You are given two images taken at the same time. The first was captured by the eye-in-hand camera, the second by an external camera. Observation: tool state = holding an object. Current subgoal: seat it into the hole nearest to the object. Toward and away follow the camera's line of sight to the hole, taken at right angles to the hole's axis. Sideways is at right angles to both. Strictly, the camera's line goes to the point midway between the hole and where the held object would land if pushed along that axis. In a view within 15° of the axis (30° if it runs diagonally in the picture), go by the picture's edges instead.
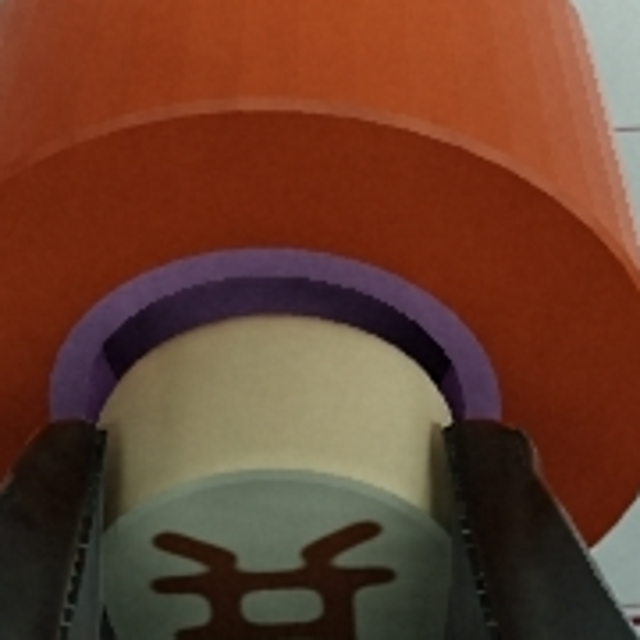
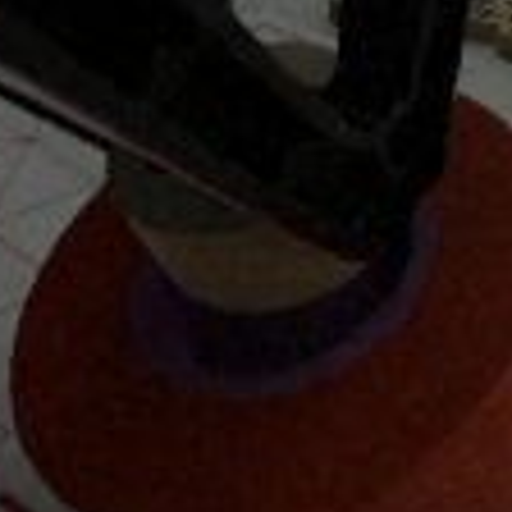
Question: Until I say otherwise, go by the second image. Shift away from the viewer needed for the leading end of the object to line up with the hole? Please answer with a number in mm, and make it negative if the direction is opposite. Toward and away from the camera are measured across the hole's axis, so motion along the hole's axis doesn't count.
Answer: -0.8

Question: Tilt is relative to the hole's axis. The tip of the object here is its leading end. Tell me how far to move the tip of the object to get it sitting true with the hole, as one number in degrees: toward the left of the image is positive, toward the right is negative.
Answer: -2°

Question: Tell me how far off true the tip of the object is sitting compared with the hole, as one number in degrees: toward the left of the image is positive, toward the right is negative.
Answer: 2°

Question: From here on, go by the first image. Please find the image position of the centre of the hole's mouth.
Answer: (273, 415)

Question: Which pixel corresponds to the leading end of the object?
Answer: (276, 438)

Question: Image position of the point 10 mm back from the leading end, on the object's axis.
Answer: (275, 571)

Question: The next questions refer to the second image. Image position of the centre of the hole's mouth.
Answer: (284, 251)

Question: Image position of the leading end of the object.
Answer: (288, 211)

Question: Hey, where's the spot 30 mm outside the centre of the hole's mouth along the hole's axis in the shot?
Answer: (136, 21)

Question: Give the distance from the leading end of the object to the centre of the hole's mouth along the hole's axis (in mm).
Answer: 4.0

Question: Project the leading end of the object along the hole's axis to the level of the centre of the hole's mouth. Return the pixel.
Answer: (301, 234)

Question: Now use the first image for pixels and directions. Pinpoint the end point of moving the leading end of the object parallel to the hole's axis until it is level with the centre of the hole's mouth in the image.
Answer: (277, 391)
